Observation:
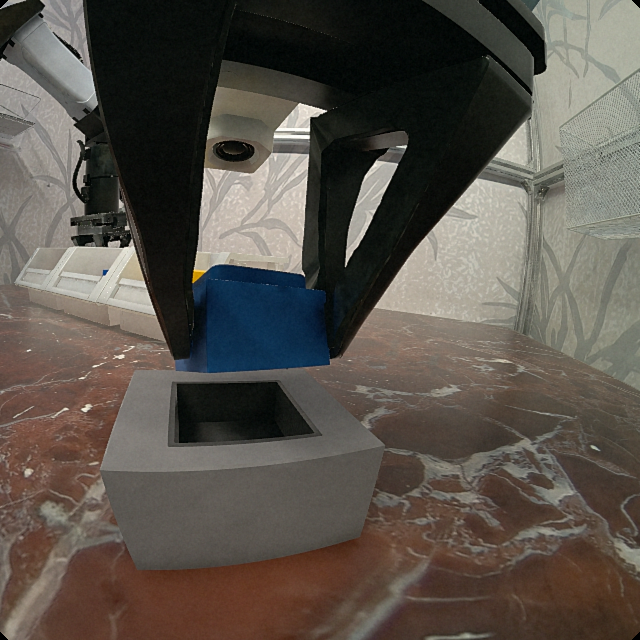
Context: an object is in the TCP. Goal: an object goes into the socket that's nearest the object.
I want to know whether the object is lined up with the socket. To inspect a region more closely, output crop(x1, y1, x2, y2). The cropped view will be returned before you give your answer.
crop(90, 240, 390, 540)
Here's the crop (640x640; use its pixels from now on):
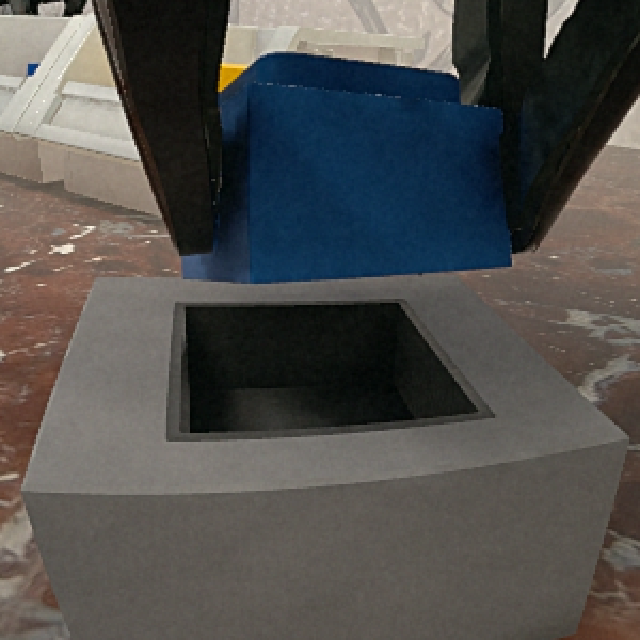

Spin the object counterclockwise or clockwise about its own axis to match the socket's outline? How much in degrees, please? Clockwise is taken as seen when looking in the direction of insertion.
15° clockwise

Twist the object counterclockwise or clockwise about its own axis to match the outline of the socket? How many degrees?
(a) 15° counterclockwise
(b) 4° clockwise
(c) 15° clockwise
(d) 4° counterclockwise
c

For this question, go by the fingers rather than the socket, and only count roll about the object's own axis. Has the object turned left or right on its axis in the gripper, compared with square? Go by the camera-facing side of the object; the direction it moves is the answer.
right

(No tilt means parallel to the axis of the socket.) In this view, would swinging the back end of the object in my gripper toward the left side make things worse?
Yes

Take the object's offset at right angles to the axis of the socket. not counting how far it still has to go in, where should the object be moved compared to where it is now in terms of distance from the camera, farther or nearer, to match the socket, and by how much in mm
nearer, 1.5 mm

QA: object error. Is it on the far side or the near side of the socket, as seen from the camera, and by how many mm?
Far side, 1.5 mm

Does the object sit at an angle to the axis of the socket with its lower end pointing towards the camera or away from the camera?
towards

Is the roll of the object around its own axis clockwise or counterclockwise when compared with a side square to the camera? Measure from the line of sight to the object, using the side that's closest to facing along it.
counterclockwise

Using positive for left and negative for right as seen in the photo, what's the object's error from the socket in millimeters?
-2.6 mm

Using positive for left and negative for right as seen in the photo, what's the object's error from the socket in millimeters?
-2.6 mm

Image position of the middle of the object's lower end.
(333, 275)

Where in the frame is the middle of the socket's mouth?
(310, 356)

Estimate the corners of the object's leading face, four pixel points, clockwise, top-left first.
(181, 279), (381, 270), (513, 267), (251, 284)

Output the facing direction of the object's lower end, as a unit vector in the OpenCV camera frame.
[0.06, 0.99, -0.12]

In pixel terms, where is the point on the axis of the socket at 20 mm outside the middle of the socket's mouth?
(315, 205)

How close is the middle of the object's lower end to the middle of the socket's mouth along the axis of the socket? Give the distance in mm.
10.7 mm

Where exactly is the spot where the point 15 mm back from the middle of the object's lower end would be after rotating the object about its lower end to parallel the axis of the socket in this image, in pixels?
(340, 157)

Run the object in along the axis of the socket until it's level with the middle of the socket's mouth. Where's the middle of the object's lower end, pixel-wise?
(330, 351)
